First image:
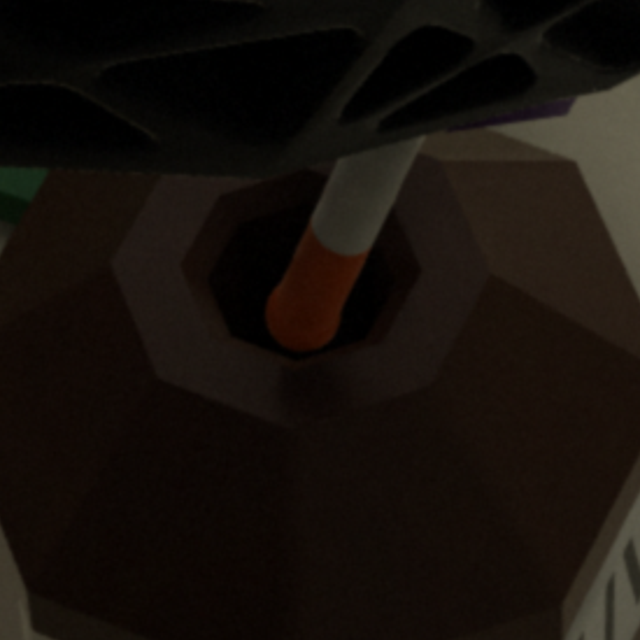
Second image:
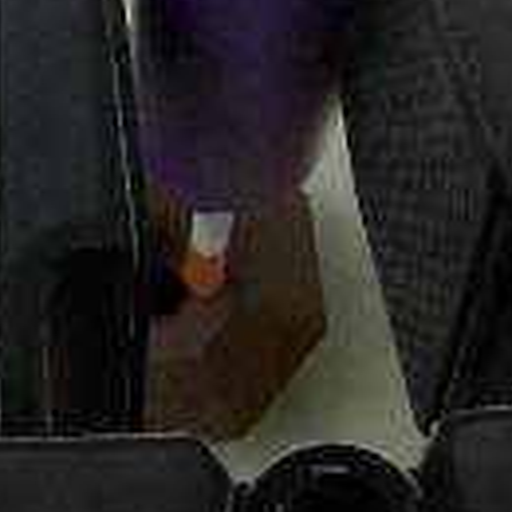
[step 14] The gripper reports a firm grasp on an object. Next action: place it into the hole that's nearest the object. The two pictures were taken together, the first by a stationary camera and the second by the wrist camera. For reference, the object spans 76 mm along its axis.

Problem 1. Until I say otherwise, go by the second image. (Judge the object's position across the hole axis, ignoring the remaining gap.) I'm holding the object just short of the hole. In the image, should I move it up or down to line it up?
up
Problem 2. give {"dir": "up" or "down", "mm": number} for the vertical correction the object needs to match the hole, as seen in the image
{"dir": "up", "mm": 1.8}
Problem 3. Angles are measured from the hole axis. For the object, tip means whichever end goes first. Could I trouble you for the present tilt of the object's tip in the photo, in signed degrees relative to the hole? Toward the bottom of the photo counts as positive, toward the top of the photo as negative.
+16.1°
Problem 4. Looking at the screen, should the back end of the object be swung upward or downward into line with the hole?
downward
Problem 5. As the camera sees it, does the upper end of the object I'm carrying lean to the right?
Yes
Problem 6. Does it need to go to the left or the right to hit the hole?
left
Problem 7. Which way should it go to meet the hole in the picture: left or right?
Left
